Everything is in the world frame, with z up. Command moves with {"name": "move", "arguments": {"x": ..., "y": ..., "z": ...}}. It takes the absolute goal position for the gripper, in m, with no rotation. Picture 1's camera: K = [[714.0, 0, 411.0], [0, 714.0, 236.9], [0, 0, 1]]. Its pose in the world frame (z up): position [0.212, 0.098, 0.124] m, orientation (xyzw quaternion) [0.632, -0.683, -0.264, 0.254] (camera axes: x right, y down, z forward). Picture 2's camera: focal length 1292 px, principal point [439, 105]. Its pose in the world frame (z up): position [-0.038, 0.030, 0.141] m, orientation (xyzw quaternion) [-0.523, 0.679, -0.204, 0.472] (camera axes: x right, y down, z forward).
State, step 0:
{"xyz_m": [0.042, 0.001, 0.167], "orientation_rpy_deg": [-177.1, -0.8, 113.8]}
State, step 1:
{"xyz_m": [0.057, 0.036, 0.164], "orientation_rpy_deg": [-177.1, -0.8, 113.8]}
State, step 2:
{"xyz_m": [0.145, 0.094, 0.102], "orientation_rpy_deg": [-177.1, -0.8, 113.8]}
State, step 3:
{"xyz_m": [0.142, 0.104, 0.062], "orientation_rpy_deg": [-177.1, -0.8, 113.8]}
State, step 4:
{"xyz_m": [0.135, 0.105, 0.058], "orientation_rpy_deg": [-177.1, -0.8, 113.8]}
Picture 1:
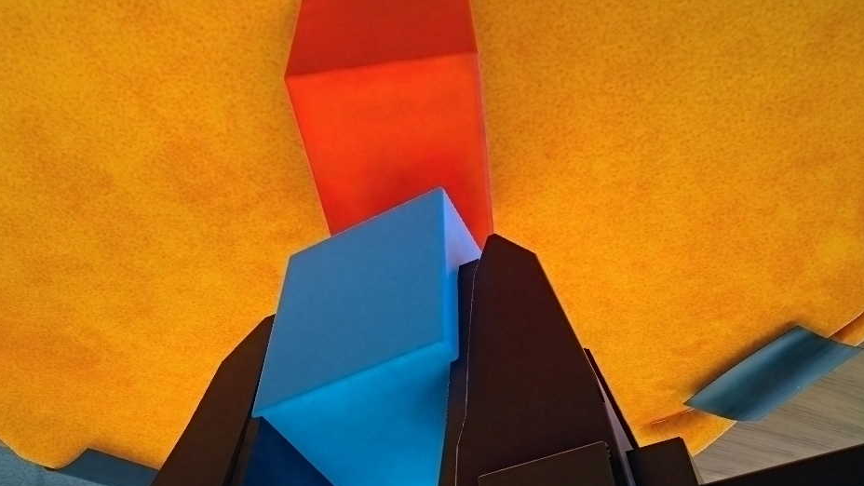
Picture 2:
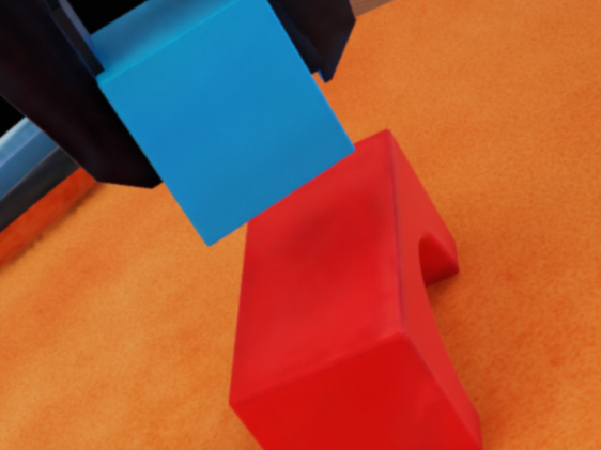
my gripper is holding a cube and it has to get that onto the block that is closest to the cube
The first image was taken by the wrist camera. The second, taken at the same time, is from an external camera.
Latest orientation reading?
[-177.1, -0.8, 113.8]
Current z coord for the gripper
0.058 m
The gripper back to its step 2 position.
{"name": "move", "arguments": {"x": 0.145, "y": 0.094, "z": 0.102}}
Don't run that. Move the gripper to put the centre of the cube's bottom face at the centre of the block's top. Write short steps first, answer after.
Now at [0.135, 0.105, 0.058]
Move by [0.000, 0.000, -0.018]
x: 0.135 + 0.000 = 0.135
y: 0.105 + 0.000 = 0.105
z: 0.058 - 0.018 = 0.040
So: {"name": "move", "arguments": {"x": 0.135, "y": 0.105, "z": 0.040}}
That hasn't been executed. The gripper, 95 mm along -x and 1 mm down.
{"name": "move", "arguments": {"x": 0.040, "y": 0.105, "z": 0.057}}
